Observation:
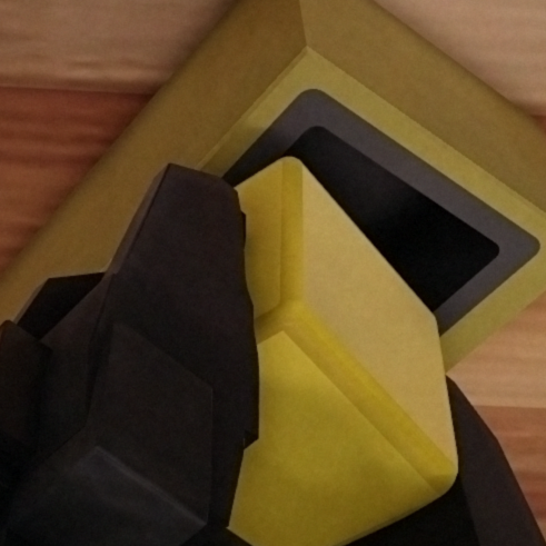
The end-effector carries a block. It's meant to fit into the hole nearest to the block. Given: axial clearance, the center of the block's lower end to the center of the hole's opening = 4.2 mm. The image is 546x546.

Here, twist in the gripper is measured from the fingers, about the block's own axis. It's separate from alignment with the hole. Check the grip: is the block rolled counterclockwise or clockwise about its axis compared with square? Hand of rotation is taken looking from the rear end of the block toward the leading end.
clockwise
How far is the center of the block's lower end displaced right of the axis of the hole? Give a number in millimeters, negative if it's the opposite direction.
-7.5
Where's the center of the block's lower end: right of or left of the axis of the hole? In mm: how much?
left, 7.5 mm
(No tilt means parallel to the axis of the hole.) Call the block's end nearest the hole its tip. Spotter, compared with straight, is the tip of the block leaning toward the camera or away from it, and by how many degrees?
Away from the camera, 3°
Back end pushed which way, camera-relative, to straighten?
Away from the camera.
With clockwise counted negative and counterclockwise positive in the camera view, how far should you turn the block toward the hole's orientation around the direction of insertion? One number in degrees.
+14°
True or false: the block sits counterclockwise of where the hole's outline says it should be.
False.
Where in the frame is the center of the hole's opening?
(331, 266)
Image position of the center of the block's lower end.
(272, 289)
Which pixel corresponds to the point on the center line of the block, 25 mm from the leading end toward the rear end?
(266, 436)
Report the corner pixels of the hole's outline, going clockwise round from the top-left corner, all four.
(314, 121), (505, 249), (345, 388), (160, 282)
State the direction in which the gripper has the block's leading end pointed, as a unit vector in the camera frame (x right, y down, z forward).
[0.07, -0.55, 0.83]
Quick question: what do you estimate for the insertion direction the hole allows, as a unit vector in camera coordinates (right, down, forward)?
[-0.01, -0.59, 0.81]
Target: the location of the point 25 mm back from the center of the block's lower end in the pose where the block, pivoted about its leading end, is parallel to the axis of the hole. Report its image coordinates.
(285, 443)
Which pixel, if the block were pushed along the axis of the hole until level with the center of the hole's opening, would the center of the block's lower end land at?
(270, 267)
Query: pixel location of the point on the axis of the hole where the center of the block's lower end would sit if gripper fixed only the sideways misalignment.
(334, 287)
